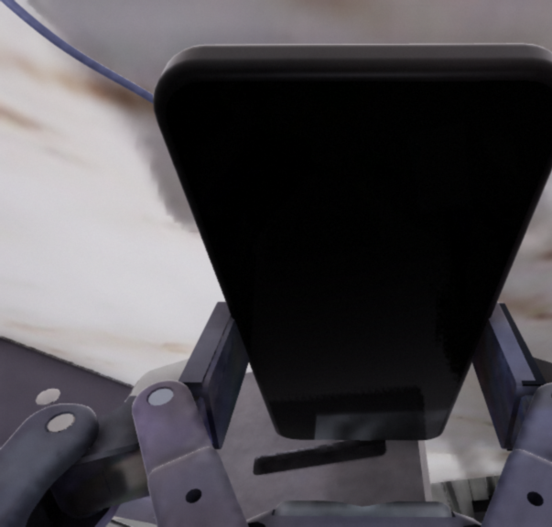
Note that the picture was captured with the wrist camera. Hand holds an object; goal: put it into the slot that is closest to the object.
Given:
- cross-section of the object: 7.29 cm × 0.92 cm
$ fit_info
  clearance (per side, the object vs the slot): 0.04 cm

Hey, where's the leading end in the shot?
[358, 431]
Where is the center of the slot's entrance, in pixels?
[317, 455]
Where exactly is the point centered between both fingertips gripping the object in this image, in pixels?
[360, 311]
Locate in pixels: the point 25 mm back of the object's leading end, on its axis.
[359, 409]
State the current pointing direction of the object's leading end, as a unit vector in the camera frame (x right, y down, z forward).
[0.01, 0.64, 0.77]
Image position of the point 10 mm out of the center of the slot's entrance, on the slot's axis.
[308, 449]
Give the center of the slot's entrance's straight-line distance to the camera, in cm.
25.4 cm
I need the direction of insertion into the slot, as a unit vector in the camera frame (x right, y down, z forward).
[0.35, 0.62, 0.70]
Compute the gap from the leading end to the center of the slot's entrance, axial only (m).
0.0254
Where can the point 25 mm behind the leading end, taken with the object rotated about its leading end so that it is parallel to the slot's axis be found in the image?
[338, 409]
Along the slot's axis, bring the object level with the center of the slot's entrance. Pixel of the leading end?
[376, 450]
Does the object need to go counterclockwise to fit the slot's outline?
Yes
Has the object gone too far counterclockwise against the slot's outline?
No
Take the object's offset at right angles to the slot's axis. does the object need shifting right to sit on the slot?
no
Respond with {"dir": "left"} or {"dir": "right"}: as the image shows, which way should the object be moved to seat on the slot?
{"dir": "left"}
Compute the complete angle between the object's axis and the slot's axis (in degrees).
20
